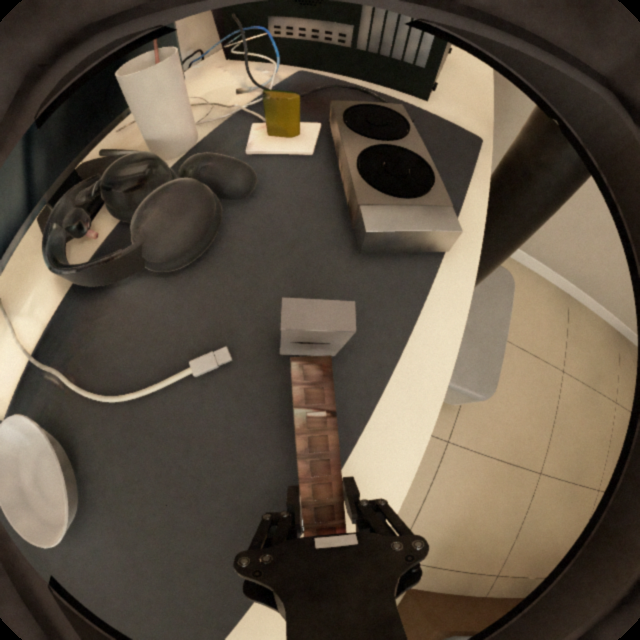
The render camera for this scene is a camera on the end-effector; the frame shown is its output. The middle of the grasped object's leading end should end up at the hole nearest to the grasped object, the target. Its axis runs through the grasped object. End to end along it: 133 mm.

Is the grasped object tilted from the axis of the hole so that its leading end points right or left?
Left
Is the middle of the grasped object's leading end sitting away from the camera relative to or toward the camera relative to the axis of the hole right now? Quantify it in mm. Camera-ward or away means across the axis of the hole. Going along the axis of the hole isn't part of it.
Hard to tell from this view: somewhere between 11.0 mm toward and 1.0 mm away. A closer look or another angle would help.
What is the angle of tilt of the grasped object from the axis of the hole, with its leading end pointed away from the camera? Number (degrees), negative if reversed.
1.0
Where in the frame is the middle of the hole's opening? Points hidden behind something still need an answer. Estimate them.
(310, 343)
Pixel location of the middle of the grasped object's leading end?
(310, 356)
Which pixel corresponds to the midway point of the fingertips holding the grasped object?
(321, 490)
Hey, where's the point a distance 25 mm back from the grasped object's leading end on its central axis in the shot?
(313, 393)
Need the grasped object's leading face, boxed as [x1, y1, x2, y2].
[289, 355, 331, 357]
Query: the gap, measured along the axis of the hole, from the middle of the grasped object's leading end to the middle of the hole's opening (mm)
9.8
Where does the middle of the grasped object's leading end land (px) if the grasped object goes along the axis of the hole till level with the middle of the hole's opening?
(310, 342)
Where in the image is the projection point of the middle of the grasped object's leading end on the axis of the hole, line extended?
(310, 357)
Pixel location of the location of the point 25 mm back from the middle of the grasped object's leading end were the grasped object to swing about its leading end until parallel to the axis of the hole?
(310, 393)
